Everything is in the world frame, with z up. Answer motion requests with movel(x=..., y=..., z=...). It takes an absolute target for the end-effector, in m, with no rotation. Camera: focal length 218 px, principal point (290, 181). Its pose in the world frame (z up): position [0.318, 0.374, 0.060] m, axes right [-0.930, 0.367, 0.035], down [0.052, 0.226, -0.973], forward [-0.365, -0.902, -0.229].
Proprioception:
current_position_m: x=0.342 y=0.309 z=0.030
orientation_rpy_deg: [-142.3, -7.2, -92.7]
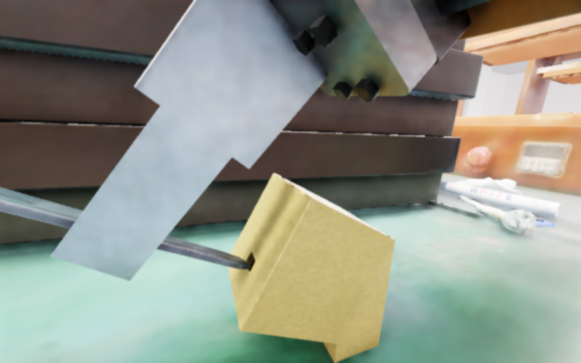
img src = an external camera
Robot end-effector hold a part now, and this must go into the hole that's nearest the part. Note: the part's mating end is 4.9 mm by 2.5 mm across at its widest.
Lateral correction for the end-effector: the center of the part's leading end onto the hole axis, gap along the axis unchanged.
movel(x=0.341, y=0.308, z=0.031)
